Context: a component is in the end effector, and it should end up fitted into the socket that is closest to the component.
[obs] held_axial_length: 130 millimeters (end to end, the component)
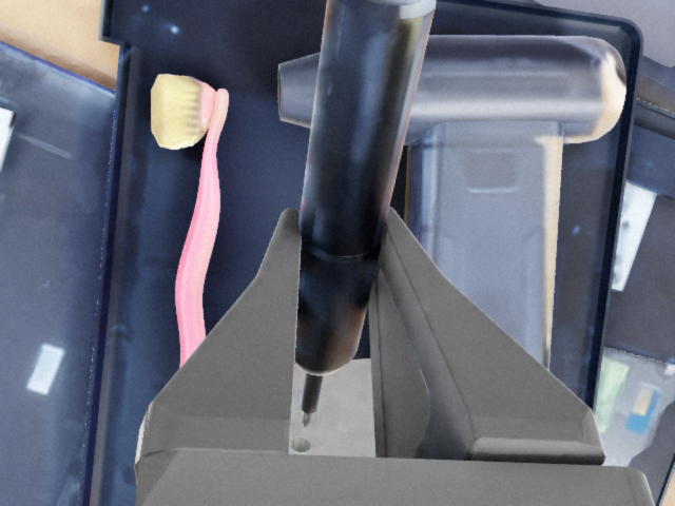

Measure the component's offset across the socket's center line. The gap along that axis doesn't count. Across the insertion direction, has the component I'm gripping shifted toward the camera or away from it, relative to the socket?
It has shifted toward the camera.

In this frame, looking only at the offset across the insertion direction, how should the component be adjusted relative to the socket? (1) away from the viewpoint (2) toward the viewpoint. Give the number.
1

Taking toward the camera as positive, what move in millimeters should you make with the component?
-2.0 mm

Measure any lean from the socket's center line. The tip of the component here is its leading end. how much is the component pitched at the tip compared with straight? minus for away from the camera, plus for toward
-14°
